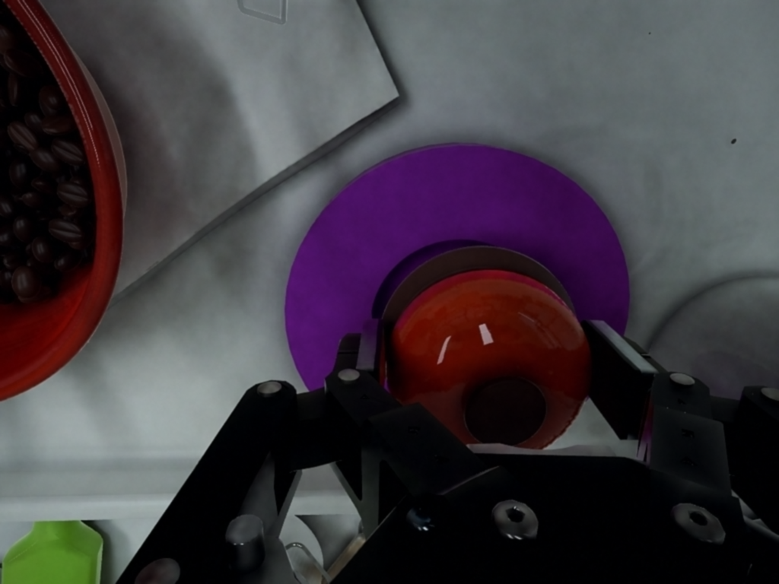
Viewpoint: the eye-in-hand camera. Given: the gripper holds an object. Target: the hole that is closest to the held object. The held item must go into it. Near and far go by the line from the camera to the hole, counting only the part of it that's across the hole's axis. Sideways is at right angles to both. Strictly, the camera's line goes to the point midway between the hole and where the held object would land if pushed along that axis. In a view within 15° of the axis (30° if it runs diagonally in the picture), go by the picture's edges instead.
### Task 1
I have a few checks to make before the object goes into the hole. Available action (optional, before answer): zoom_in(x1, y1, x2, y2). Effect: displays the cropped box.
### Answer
zoom_in(330, 160, 650, 480)
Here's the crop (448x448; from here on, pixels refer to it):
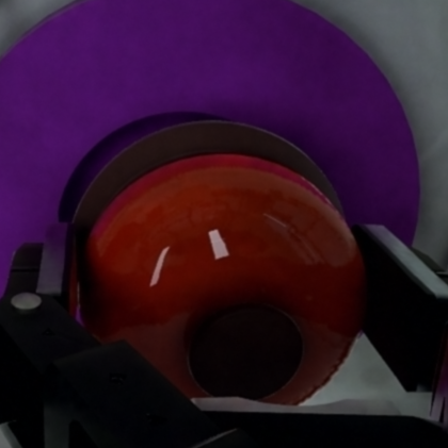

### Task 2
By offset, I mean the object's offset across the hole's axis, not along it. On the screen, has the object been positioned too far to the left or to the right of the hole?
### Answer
It has been positioned too far to the right.

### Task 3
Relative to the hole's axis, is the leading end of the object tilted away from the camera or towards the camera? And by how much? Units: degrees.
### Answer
away, 0.5 deg

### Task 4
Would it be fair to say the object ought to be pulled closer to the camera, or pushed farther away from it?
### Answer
pushed

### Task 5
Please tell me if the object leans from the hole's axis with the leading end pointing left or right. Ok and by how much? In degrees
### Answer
left, 0.8 deg

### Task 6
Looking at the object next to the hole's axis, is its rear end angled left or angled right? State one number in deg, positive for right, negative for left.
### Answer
0.8

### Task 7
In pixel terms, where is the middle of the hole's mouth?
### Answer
(177, 231)

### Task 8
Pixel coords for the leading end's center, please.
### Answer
(203, 254)

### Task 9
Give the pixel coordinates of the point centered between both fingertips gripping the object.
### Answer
(204, 249)

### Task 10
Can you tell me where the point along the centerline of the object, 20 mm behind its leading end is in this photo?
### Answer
(219, 292)

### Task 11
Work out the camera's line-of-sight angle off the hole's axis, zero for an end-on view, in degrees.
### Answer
26.5 deg

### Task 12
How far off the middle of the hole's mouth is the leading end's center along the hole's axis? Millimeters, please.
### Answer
25.1 mm

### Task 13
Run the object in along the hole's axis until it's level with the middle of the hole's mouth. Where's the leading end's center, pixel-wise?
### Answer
(188, 214)

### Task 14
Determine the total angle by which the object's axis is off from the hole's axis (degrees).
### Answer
0.9 deg
